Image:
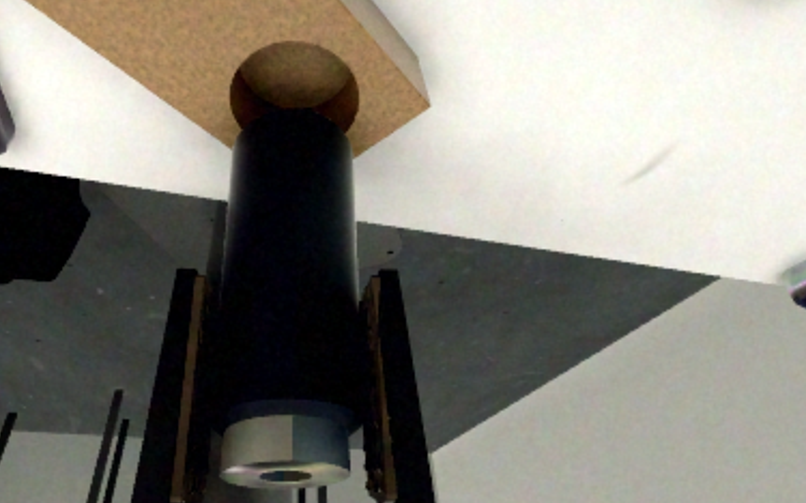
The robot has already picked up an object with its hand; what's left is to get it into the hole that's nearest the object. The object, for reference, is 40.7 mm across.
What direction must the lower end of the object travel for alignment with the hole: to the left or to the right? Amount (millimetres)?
Right, 0.2 mm
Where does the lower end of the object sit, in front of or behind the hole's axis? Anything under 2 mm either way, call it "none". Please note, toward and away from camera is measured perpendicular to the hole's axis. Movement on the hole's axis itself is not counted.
Behind
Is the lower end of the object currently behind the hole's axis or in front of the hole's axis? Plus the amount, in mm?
Behind, 13.8 mm
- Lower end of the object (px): (293, 154)
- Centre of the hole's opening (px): (294, 103)
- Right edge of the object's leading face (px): (349, 155)
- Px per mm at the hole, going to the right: 3.0
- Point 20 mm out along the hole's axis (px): (293, 142)
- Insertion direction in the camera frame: [-0.01, -0.79, 0.61]
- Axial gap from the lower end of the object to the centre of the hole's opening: 9.3 mm
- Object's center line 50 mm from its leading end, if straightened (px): (290, 274)
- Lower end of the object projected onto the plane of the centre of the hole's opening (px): (293, 136)
